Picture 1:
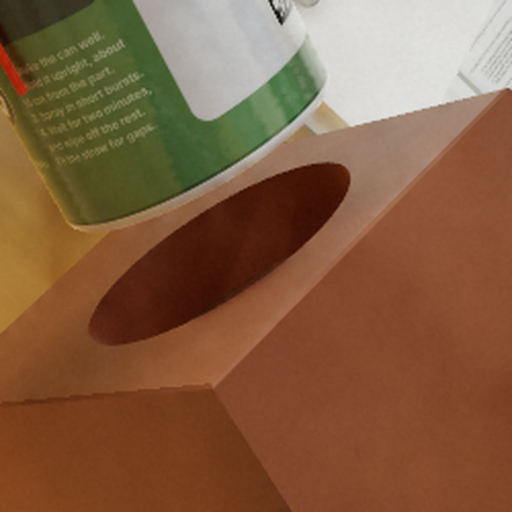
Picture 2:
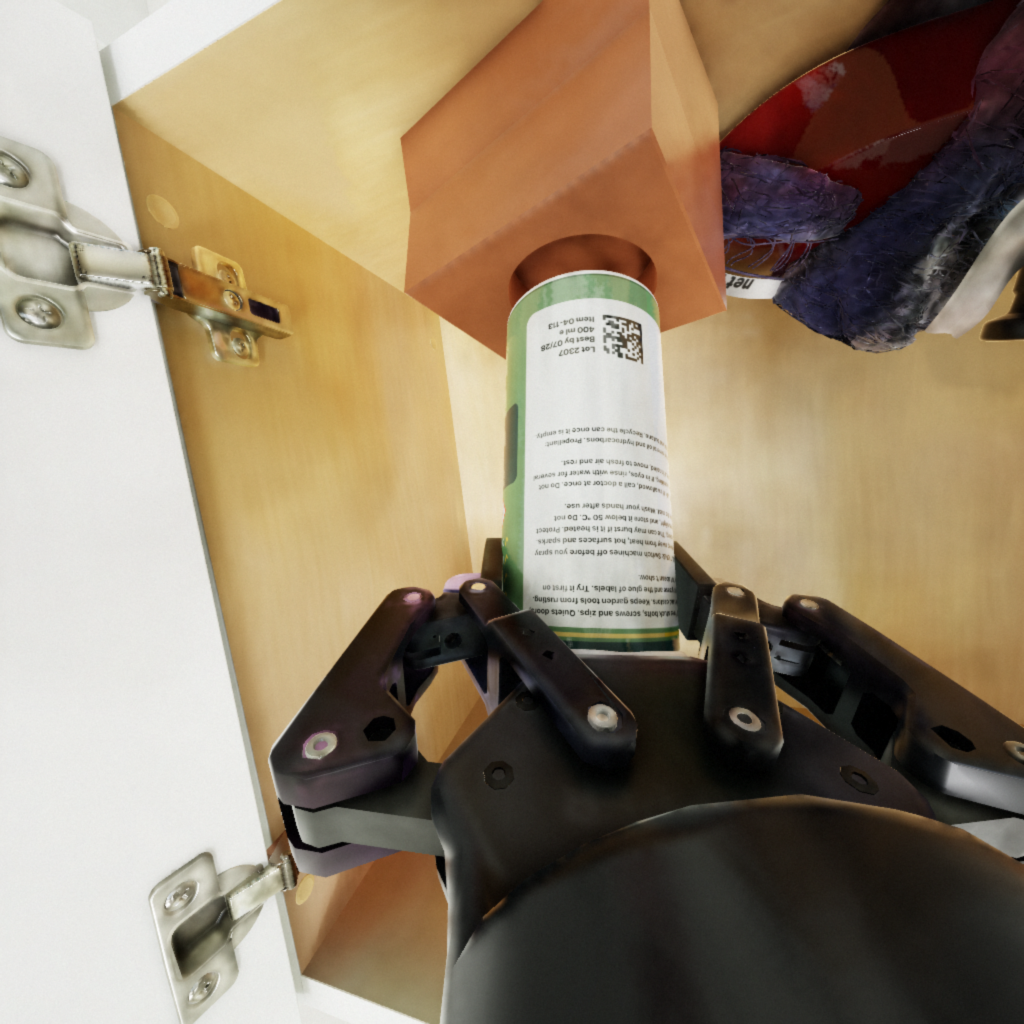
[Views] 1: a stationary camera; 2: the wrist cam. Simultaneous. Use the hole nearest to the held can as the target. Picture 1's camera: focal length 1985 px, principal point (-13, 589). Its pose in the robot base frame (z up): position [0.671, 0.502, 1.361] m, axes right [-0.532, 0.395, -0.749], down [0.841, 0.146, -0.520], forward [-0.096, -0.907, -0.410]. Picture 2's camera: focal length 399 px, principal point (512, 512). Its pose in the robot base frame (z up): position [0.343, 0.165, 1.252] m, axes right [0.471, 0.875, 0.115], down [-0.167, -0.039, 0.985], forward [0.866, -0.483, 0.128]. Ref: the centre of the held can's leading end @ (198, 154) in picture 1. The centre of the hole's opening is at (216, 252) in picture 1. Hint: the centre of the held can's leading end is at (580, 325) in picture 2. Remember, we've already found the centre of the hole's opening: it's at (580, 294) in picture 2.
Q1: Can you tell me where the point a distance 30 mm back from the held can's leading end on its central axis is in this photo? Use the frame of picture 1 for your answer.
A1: (134, 34)

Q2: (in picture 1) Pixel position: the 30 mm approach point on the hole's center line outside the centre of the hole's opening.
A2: (146, 141)

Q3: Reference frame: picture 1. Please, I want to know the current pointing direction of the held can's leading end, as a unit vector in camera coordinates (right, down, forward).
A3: [0.50, 0.77, 0.39]

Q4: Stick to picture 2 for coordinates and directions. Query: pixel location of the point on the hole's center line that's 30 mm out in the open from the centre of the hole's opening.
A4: (579, 354)

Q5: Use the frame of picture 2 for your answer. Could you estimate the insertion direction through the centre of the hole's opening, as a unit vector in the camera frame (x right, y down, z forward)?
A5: [0.03, -0.99, 0.14]

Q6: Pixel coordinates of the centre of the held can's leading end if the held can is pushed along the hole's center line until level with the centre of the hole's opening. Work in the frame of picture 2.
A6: (581, 281)

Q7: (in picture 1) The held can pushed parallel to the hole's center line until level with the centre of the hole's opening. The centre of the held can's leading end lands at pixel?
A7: (246, 232)

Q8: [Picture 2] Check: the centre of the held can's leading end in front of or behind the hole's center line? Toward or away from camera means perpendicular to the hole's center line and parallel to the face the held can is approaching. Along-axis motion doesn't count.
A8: In front

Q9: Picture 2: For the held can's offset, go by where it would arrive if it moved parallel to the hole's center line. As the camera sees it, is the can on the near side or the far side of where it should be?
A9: the near side

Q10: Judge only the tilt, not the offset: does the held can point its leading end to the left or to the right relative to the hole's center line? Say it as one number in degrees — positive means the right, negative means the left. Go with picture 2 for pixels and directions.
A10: -1

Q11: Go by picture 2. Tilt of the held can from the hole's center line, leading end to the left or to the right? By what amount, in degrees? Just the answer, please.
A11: Left, 1 degree

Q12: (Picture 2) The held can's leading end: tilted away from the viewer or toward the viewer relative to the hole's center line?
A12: Away

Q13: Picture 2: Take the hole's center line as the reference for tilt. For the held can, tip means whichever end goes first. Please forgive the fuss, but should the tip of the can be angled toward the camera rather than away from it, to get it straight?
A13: Yes

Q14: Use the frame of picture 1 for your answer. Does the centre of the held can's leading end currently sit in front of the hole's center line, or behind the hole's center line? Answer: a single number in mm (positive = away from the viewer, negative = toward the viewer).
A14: 0.5

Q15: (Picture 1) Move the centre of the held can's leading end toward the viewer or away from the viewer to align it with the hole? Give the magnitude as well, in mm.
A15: Toward, 0.5 mm
